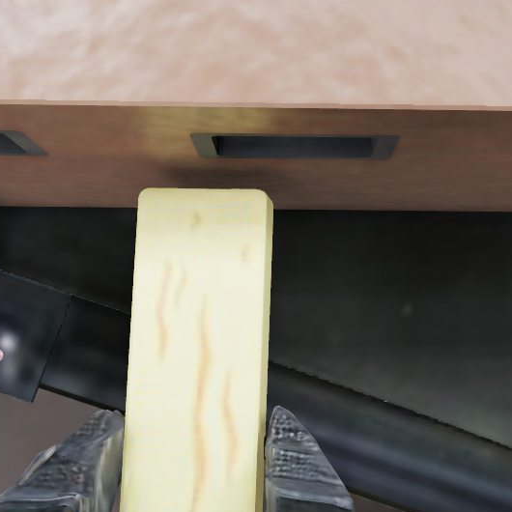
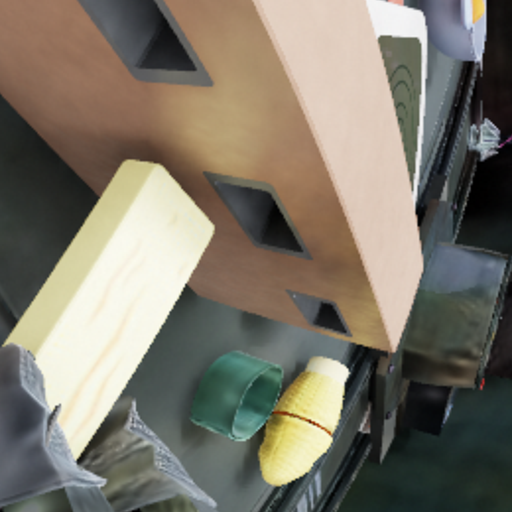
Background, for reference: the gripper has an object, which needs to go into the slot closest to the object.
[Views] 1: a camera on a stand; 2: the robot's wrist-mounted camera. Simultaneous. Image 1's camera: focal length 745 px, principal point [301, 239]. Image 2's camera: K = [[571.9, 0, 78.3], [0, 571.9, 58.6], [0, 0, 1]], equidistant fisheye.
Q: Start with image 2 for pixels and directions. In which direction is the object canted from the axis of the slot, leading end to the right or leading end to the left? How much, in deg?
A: Right, 2°
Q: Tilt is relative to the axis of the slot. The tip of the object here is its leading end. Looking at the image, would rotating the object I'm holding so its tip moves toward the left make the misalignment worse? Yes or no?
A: No
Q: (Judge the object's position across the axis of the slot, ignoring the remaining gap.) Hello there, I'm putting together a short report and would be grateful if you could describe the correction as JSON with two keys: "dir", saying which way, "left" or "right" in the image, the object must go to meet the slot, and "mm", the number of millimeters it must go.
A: {"dir": "right", "mm": 19.8}
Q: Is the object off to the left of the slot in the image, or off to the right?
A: It's off to the left.
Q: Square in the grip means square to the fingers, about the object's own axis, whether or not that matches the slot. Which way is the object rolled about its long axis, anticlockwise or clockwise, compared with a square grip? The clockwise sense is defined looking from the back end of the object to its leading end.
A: Anticlockwise
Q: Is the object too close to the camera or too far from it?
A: Too close
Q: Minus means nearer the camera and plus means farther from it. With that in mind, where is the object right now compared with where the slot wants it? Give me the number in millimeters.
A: -7.6 mm
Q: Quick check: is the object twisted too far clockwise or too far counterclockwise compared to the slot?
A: counterclockwise
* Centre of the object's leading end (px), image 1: [207, 192]
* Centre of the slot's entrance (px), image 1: [294, 147]
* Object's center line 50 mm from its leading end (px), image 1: [195, 452]
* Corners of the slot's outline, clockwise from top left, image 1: [210, 135], [379, 137], [371, 157], [217, 155]
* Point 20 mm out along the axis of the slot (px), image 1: [293, 256]
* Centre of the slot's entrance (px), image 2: [262, 219]
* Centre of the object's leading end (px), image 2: [173, 193]
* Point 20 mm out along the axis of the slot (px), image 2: [224, 300]
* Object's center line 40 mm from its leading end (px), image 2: [71, 360]
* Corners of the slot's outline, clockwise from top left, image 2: [213, 180], [269, 191], [304, 253], [256, 242]
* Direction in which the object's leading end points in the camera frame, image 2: [0.53, -0.73, 0.43]
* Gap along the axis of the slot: 5.8 mm
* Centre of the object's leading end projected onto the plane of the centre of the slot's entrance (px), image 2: [185, 170]
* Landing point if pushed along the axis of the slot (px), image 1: [208, 163]
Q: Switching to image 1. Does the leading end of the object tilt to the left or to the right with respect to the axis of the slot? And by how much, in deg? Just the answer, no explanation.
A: Right, 1°
